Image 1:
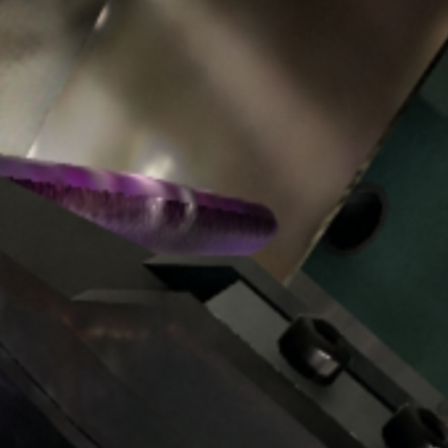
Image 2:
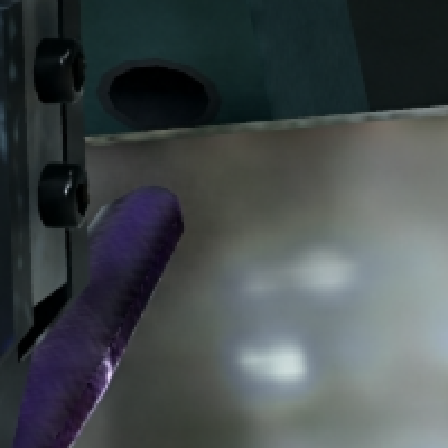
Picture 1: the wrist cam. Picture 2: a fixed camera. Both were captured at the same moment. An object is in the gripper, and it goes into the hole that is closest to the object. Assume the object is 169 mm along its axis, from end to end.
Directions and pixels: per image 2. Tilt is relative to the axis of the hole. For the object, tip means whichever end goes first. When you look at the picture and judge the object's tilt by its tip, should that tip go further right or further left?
The tip should go further left.
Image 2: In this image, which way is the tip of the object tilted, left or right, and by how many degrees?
Right, 5 degrees
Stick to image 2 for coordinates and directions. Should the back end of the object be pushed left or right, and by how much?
Right, 5°
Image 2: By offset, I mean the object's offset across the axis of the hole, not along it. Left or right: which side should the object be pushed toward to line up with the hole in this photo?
left
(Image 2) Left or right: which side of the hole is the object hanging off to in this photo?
right
